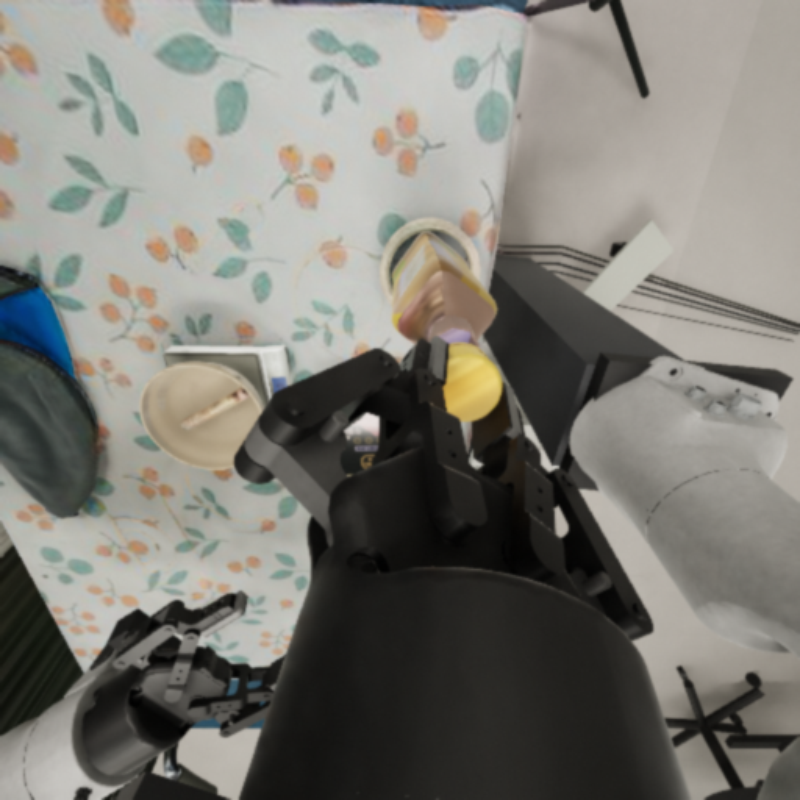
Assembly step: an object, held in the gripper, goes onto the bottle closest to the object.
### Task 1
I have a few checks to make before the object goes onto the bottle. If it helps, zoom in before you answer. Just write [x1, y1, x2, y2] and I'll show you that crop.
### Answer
[380, 280, 540, 440]
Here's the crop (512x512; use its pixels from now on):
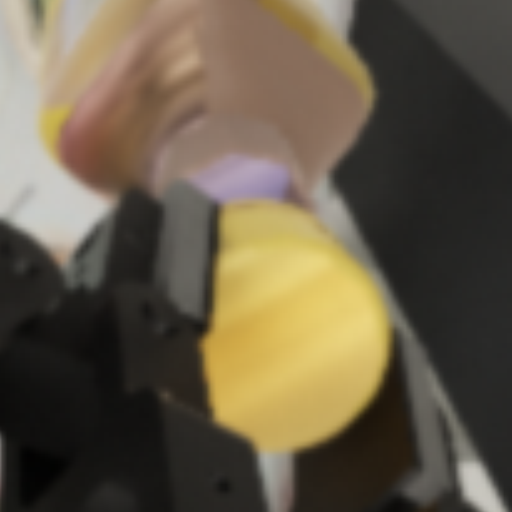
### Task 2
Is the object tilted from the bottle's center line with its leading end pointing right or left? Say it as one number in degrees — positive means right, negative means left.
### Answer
-7
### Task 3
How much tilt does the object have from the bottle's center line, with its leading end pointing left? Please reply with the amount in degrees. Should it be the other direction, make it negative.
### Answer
7
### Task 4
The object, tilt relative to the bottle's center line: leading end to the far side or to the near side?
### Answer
Far side
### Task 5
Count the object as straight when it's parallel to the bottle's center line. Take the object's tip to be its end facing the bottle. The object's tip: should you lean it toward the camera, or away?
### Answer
toward
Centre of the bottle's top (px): [239, 219]
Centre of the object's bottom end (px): [248, 306]
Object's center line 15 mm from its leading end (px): [269, 335]
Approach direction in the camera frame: [-0.01, -0.48, 0.88]
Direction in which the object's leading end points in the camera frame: [-0.07, -0.32, 0.95]
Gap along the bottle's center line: 35.0 mm
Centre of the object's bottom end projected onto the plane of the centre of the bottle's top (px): [222, 220]
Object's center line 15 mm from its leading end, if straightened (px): [262, 352]
